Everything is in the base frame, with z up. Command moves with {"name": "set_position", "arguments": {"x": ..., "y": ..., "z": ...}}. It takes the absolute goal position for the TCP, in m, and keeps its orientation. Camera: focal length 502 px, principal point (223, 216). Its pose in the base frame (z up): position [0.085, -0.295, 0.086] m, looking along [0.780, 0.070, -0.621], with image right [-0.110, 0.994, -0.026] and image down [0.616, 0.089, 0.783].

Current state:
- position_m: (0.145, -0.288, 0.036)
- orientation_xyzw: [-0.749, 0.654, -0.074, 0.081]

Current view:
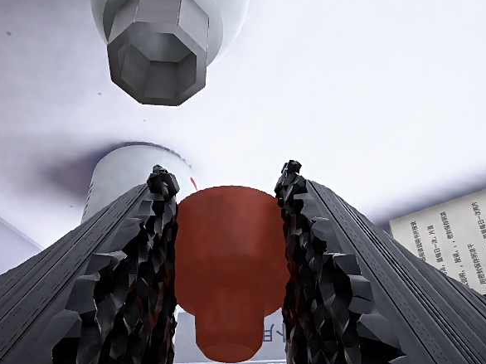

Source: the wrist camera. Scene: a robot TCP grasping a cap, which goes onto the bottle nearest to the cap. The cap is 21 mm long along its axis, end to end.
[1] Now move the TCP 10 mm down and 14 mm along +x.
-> {"name": "set_position", "arguments": {"x": 0.159, "y": -0.288, "z": 0.026}}

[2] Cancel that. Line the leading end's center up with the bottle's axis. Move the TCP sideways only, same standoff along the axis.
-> {"name": "set_position", "arguments": {"x": 0.126, "y": -0.301, "z": 0.036}}

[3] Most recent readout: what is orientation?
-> [-0.749, 0.654, -0.074, 0.081]
